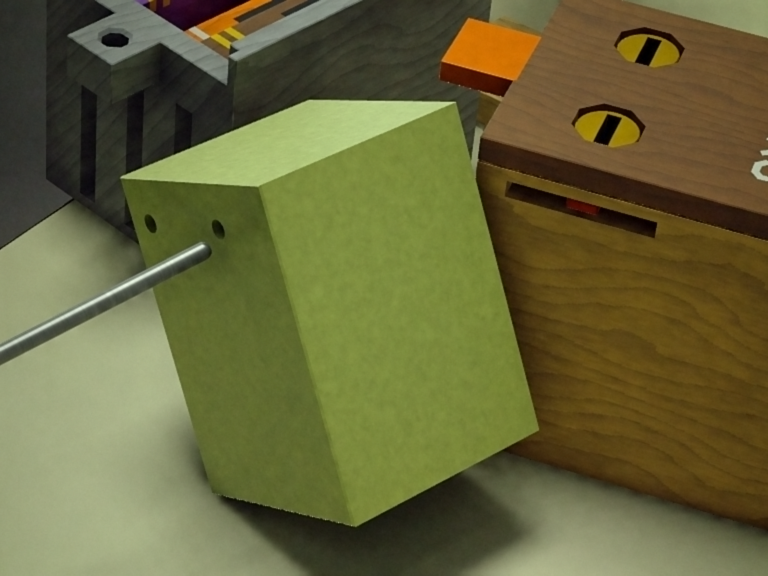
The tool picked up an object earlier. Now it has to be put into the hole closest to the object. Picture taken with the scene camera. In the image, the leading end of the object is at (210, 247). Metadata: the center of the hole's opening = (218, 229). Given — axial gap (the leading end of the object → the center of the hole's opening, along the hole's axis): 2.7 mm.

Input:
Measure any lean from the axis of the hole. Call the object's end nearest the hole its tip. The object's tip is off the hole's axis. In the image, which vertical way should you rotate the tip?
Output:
Down
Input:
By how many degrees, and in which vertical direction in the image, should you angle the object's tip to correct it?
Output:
3° down
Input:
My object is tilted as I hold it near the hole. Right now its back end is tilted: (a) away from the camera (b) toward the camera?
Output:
a
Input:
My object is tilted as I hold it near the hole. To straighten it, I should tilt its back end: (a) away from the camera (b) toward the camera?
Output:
b
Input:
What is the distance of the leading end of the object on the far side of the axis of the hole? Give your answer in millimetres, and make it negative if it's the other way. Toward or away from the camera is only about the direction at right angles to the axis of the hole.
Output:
2.1
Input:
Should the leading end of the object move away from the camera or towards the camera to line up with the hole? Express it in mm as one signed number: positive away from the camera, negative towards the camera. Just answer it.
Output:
-2.1
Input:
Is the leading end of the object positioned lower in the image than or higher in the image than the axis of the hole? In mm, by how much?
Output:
lower, 3.1 mm
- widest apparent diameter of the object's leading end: 18 px
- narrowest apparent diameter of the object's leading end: 6 px
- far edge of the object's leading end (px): (207, 248)
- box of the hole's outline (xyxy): [211, 219, 224, 239]
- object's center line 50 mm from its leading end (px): (26, 341)
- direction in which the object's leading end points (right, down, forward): [0.81, -0.43, 0.40]
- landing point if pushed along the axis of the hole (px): (219, 243)
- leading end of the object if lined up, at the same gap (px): (208, 233)
